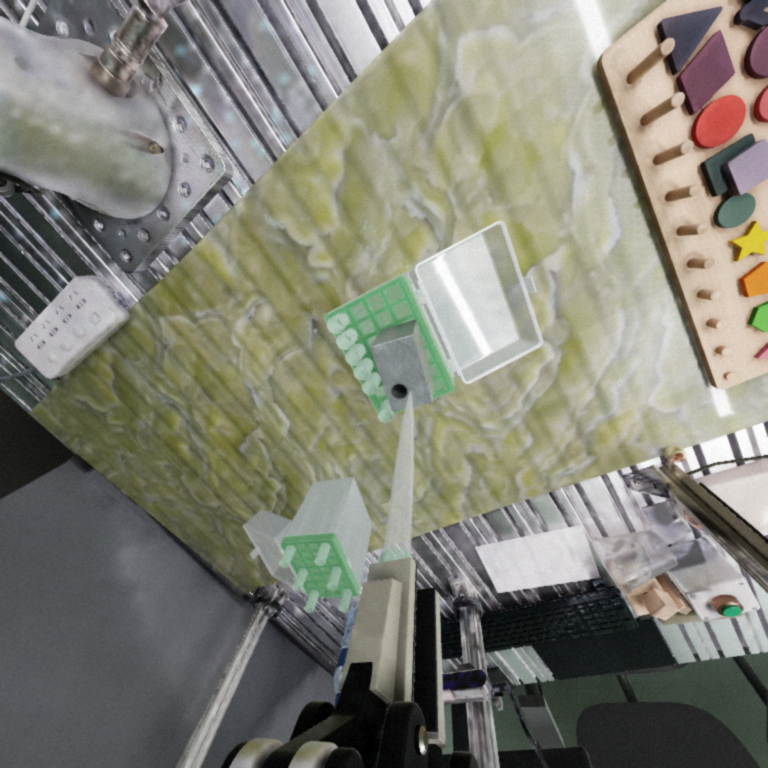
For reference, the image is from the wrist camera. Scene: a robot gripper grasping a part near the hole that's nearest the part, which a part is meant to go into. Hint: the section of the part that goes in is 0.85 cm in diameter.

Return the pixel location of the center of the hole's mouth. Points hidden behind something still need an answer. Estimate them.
[399, 391]

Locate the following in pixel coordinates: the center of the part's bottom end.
[410, 392]

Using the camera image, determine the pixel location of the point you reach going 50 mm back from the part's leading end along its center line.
[407, 434]

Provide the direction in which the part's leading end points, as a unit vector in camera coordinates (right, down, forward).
[0.12, -0.50, 0.86]

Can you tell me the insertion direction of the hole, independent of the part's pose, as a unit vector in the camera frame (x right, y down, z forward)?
[0.14, -0.39, 0.91]

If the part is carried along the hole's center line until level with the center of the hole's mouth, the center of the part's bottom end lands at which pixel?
[411, 387]

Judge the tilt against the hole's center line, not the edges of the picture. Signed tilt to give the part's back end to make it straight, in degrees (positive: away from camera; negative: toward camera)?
-6°

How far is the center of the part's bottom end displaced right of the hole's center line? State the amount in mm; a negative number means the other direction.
+8.9

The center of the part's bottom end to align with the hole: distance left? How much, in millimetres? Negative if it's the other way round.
+8.9

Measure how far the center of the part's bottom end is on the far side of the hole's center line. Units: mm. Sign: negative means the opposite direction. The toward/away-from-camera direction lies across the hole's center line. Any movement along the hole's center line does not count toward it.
-5.6

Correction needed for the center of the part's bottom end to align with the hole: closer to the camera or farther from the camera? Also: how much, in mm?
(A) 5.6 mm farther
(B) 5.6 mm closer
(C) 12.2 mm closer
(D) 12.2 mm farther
A

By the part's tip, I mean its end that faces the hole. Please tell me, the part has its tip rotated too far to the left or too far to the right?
Too far to the left.

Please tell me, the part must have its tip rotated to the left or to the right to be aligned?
To the right.
